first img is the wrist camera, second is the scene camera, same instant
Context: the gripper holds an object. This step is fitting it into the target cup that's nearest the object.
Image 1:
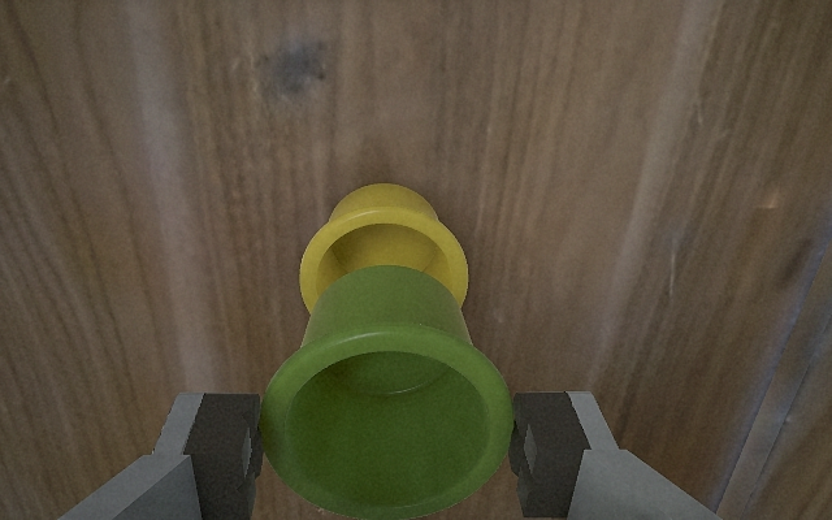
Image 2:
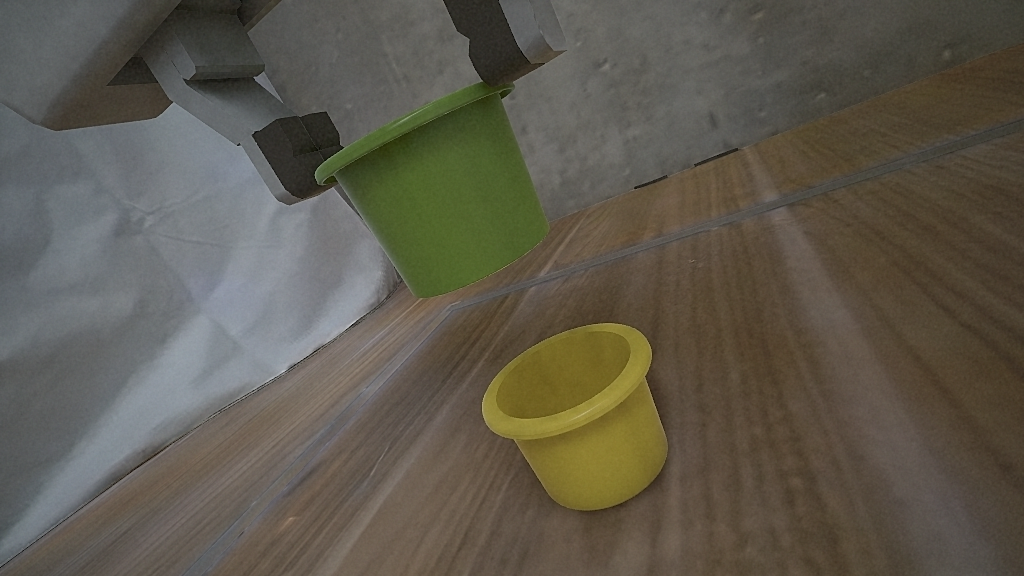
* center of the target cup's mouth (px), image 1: (384, 285)
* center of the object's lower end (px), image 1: (387, 332)
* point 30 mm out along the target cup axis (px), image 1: (385, 341)
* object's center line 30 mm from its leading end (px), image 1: (387, 414)
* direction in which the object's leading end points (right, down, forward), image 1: [-0.05, -0.47, 0.88]
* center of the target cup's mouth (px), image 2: (560, 369)
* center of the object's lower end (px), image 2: (481, 259)
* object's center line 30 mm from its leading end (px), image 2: (425, 151)
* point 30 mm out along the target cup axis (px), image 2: (519, 284)
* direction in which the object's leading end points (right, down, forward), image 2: [0.43, 0.86, 0.29]
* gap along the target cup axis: 44 mm
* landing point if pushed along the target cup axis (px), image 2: (549, 395)
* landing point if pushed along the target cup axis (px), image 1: (385, 250)
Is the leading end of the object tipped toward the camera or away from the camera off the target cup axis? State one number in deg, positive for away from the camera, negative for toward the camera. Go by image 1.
2
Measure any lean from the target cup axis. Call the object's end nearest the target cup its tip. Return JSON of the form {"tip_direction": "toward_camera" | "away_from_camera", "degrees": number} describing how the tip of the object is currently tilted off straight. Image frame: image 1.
{"tip_direction": "away_from_camera", "degrees": 2}
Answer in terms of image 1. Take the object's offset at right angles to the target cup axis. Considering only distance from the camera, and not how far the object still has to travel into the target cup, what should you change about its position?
Move it farther from the camera
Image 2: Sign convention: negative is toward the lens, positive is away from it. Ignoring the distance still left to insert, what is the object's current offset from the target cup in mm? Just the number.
-11
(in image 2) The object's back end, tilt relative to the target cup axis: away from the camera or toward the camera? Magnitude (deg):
toward, 1°
